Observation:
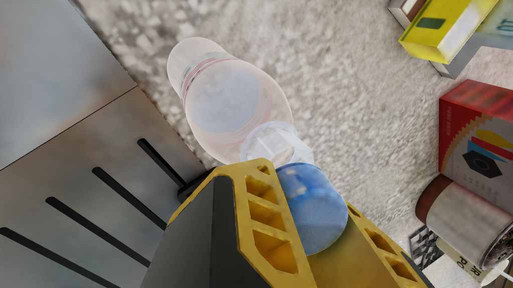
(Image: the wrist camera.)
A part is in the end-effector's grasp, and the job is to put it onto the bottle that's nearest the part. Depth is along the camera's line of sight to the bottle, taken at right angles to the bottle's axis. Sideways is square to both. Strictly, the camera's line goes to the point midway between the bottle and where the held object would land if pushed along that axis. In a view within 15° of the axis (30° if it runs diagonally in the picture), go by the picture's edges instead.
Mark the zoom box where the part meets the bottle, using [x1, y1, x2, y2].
[240, 120, 360, 240]
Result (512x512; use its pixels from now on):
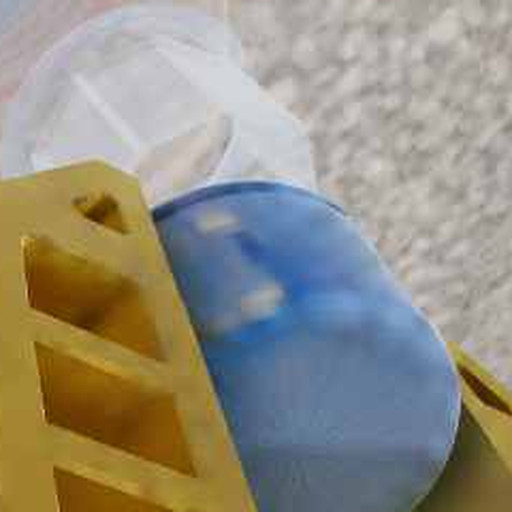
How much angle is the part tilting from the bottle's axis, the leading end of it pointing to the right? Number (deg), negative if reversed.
6
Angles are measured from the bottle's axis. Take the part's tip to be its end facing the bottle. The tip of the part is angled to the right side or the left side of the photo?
It is angled to the right side.
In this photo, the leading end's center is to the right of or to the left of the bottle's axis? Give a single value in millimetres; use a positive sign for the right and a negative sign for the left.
-5.6
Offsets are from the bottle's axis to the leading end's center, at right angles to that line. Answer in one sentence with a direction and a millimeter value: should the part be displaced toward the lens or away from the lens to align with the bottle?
It should be displaced 4.4 mm toward the lens.
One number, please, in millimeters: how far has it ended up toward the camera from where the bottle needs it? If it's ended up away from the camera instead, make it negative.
-4.4 mm
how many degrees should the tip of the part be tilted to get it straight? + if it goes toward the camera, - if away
+10°
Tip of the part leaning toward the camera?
No
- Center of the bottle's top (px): (209,218)
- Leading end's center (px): (223,321)
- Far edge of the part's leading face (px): (301,416)
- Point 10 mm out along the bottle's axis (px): (260,275)
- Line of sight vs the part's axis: 40 deg
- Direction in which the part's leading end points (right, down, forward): [-0.19, -0.41, 0.89]
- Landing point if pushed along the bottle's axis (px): (187,276)
